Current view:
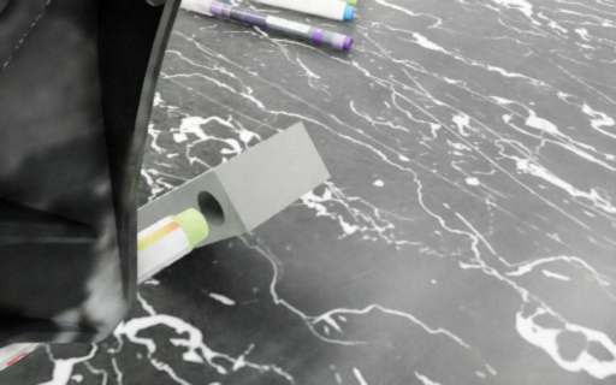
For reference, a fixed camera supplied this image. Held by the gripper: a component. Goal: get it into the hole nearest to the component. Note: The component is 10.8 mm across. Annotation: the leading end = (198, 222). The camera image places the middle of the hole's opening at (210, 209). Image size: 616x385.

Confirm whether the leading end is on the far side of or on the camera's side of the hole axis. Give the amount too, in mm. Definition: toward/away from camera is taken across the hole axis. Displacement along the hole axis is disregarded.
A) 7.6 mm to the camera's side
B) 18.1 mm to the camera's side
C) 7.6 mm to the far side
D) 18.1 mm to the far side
A
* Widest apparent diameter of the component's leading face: 33 px
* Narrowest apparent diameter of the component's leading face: 15 px
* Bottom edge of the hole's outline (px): (221, 226)
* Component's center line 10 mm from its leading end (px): (168, 240)
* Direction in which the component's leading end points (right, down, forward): [0.66, -0.43, 0.62]
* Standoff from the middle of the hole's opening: 9.5 mm
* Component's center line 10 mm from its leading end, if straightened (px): (168, 240)
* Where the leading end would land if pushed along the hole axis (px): (224, 206)
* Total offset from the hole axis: 7.7 mm
